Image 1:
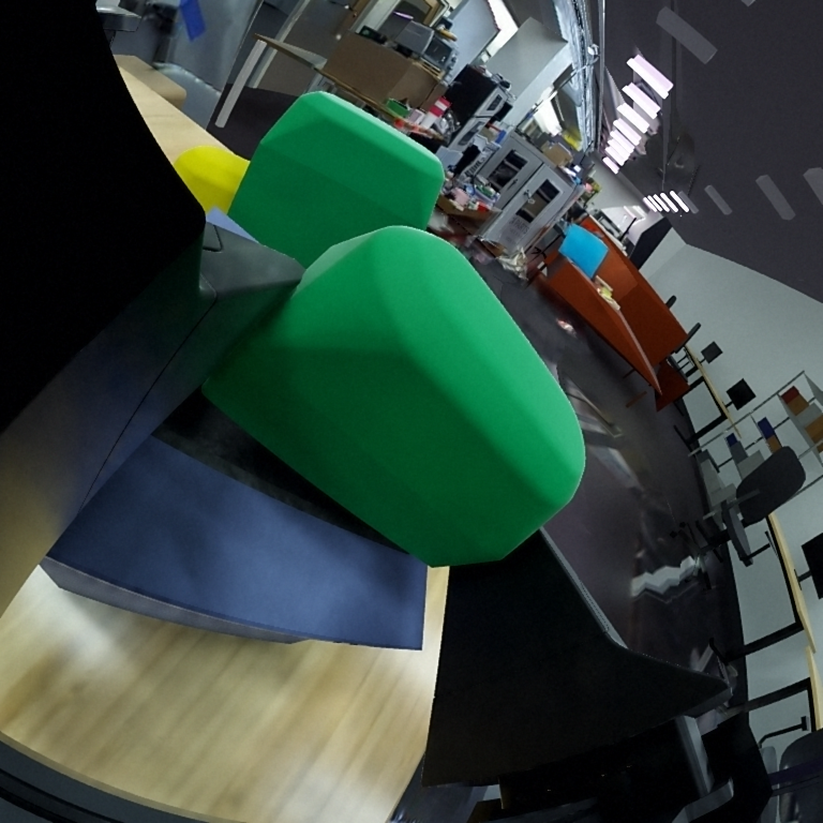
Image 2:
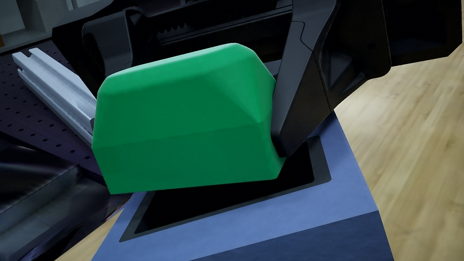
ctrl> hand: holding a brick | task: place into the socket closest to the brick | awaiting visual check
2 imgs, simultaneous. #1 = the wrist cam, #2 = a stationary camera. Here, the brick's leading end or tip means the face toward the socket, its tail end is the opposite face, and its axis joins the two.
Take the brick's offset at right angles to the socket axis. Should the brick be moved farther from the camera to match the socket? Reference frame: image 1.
No

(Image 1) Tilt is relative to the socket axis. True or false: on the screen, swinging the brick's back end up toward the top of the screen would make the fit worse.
True

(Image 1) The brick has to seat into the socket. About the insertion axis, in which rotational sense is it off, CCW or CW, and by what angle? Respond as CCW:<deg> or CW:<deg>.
CW:13

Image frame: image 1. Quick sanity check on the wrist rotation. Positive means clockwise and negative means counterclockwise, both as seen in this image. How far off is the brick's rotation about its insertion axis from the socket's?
13°

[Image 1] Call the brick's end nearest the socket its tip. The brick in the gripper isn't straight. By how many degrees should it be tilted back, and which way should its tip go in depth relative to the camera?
5°, tip toward the camera

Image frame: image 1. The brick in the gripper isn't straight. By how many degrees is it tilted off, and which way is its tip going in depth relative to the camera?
5°, tip away from the camera

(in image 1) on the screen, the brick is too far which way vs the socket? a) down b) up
a

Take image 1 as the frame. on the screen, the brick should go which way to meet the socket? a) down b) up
b
